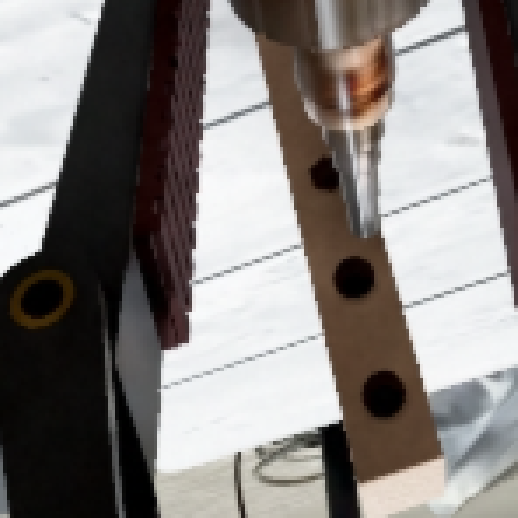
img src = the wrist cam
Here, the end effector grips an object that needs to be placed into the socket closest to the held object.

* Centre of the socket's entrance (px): (354, 277)
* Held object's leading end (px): (365, 226)
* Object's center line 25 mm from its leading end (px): (353, 127)
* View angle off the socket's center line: 18.7 deg
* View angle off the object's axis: 38.8 deg
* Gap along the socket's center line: 14 mm
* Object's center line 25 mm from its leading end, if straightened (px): (357, 169)
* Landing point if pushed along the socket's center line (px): (369, 255)
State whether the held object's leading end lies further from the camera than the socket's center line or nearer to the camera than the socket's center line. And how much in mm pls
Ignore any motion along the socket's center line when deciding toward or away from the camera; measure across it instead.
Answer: 3 mm further
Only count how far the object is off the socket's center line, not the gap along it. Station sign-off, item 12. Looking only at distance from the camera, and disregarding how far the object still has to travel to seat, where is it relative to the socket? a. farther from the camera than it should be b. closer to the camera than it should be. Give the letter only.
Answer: a
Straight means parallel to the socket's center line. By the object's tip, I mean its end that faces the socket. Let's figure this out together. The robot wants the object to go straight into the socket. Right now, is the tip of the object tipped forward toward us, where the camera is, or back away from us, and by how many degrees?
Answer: Forward toward us, 18.1 degrees.
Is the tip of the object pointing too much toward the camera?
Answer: Yes
